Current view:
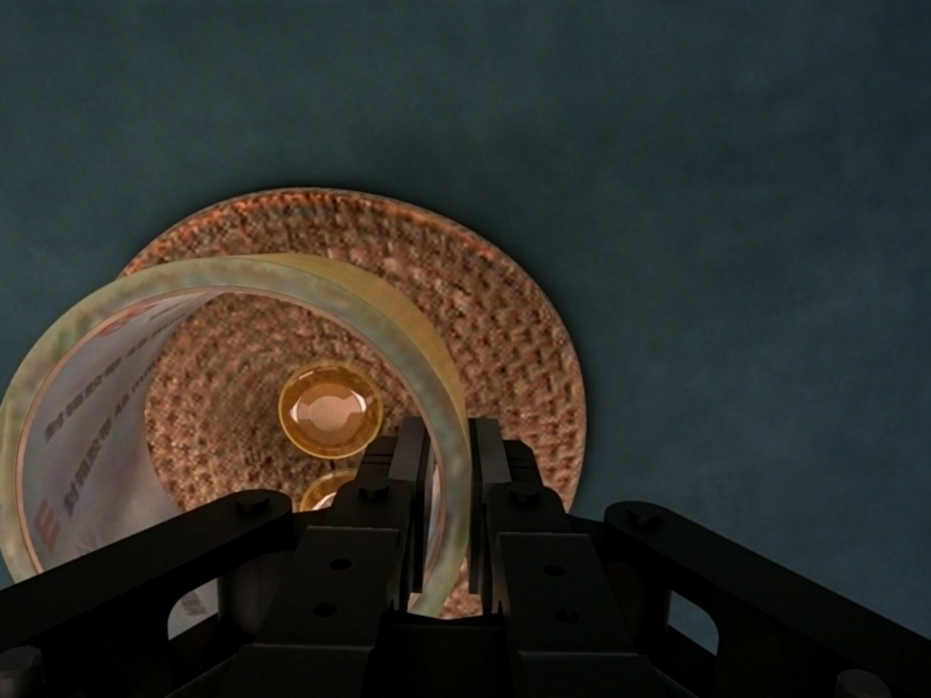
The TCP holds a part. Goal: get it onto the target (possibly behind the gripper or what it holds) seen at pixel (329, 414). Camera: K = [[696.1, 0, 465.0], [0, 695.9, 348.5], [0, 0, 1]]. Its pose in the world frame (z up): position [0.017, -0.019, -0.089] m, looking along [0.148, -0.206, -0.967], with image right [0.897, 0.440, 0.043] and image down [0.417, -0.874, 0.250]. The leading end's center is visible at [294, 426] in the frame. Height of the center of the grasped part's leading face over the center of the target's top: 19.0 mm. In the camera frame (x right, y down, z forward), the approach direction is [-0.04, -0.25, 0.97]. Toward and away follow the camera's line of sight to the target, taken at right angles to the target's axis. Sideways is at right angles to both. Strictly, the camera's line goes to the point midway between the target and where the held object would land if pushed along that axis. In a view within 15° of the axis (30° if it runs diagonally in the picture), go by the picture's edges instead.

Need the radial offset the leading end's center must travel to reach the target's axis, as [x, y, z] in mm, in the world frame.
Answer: [7.0, -0.7, 0.0]

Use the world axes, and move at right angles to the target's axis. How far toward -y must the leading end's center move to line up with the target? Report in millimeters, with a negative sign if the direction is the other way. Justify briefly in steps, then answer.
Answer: Move to the right ≈ 7.0 mm, along [1.00, -0.02, 0.00]
Move away from the viewer ≈ 0.6 mm, along [-0.02, -1.00, 0.00]
y: 7.0 × -0.02 + 0.6 × -1.0 = -0.7 mm
Answer: 0.7

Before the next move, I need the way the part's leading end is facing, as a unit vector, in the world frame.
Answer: [0.06, -0.08, -0.99]

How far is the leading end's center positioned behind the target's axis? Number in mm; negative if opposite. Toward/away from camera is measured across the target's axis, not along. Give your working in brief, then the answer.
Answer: Leading end at [294, 426], target at [329, 414]
Gap along the axis ≈ 19.0 mm
Pushed straight on, it lands at [307, 402]
Its miss has a component of 2.0 px toward the viewer
Scale that way ≈ 3.28 px/mm
Offset = 2.0 / 3.28 = 0.6 mm
Answer: -0.6

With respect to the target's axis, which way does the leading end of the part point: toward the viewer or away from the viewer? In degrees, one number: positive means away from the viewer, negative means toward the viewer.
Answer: 5

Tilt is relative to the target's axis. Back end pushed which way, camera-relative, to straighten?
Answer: Away from the camera.

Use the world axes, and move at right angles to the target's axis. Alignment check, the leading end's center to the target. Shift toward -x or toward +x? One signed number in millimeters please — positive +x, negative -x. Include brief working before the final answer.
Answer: Move to the right ≈ 7.0 mm, along [1.00, -0.02, 0.00]
Move away from the viewer ≈ 0.6 mm, along [-0.02, -1.00, 0.00]
x: 7.0 × 1.0 + 0.6 × -0.02 = 7.0 mm
Answer: 7.0

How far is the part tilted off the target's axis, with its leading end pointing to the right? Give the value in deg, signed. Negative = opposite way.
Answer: 4

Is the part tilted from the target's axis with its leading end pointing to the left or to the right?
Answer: right
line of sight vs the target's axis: 21°
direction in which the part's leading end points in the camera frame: [-0.02, -0.15, 0.99]
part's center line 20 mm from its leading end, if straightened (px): [278, 456]
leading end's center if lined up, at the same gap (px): [318, 439]
